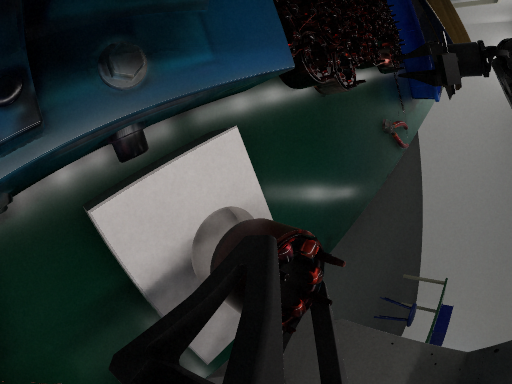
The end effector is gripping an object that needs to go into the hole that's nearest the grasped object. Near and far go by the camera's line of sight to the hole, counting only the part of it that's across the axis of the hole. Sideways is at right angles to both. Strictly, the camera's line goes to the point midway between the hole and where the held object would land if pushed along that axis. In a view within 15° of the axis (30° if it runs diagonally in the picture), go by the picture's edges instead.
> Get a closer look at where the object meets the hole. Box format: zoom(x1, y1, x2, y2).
zoom(140, 134, 390, 384)
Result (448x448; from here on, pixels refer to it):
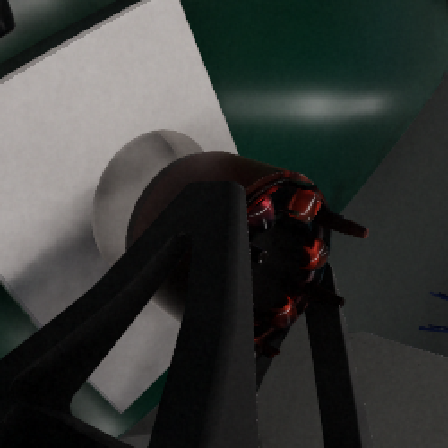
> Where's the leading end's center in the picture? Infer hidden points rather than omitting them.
(193, 228)
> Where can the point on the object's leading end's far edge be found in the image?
(240, 244)
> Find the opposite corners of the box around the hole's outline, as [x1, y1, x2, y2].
[91, 129, 216, 280]
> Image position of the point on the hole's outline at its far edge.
(210, 225)
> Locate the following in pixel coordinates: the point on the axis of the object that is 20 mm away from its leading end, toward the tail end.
(241, 252)
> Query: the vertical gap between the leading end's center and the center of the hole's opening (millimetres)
17
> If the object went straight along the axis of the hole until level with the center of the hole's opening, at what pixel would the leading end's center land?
(157, 215)
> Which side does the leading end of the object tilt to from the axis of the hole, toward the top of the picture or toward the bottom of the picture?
Up
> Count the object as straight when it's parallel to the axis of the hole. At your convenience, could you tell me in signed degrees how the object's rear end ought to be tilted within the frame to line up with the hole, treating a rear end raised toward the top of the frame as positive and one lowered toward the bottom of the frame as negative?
+5°
